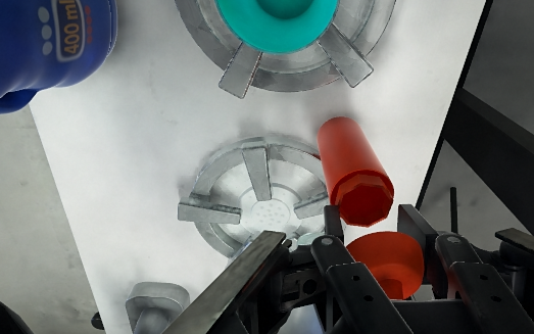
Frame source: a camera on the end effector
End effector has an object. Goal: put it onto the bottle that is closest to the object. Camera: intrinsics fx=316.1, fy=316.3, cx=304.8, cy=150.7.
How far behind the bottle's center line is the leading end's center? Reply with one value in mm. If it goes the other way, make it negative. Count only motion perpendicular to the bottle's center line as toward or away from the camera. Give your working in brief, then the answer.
Leading end at [379, 258], bottle at [364, 206]
Gap along the axis ≈ 31.1 mm
Pushed straight on, it lands at [366, 211]
Its miss has a component of 5.4 px away from the viewer
Scale that way ≈ 1.51 px/mm
Offset = 5.4 / 1.51 = 3.6 mm
=> +3.6
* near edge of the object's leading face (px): [372, 232]
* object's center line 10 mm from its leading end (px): [384, 279]
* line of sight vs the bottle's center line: 40°
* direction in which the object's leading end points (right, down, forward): [-0.01, -0.57, 0.82]
